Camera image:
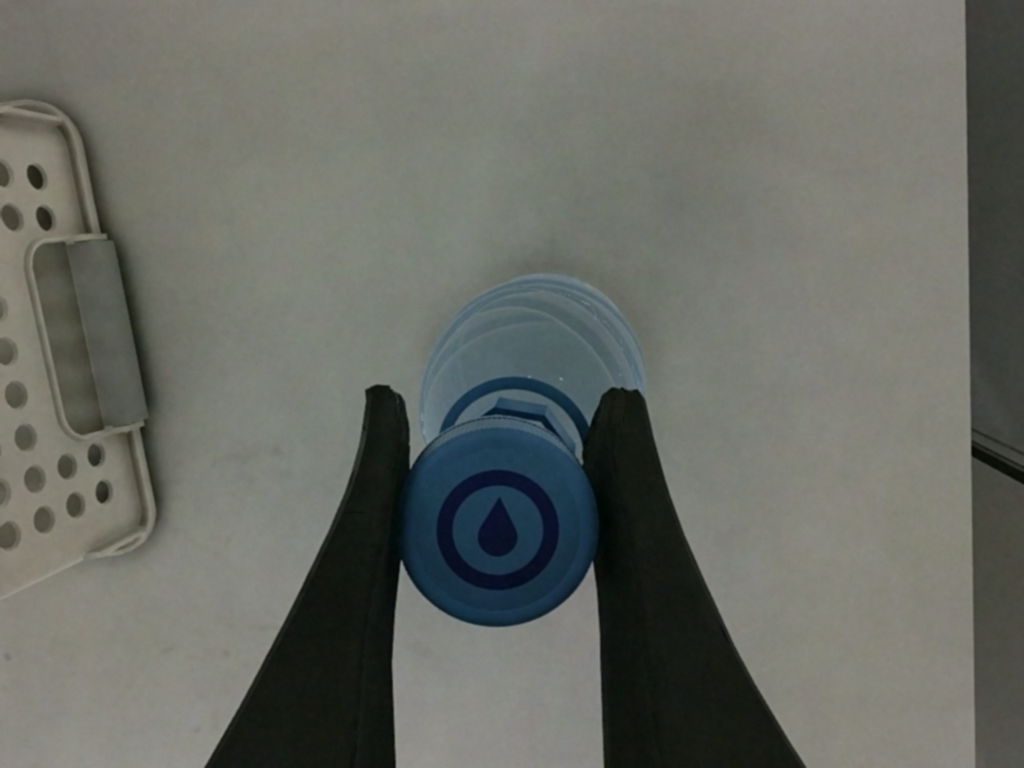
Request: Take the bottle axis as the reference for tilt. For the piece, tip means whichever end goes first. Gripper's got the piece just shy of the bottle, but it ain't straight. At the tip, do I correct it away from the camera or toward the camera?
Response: Toward

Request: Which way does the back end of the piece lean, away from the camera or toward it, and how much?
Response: Toward the camera, 7 degrees.

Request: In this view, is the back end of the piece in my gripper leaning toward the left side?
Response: No
